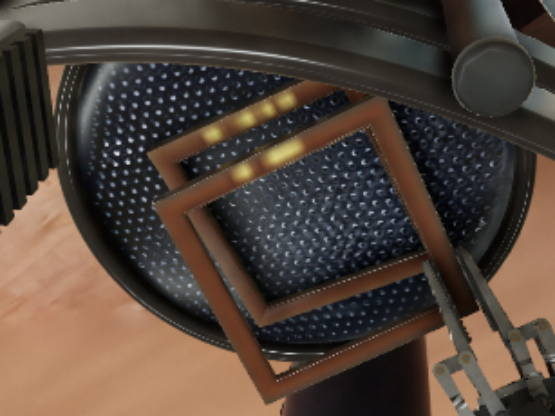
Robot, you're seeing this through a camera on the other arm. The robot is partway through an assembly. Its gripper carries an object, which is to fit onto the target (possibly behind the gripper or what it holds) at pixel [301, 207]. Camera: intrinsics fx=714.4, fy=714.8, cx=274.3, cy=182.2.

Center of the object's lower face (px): (319, 251)
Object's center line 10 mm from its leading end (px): (320, 256)
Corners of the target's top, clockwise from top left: (145, 153), (355, 56), (456, 262), (258, 329)
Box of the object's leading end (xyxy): [154, 89, 474, 395]
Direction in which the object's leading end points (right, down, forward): [-0.03, -0.27, 0.96]
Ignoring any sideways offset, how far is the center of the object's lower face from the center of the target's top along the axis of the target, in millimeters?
Can't tell exactly from this far: probably 12 to 68 mm. A closer look would help.
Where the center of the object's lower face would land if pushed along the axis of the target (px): (323, 227)
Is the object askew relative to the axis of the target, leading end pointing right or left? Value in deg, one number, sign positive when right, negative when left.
-8
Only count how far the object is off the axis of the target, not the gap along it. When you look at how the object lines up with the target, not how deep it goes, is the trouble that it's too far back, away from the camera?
Yes
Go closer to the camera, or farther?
Closer.
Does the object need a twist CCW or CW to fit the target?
It needs a 2° twist CCW.
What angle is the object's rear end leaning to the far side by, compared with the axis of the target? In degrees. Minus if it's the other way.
-13
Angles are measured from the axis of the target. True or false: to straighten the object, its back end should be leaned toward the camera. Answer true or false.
false
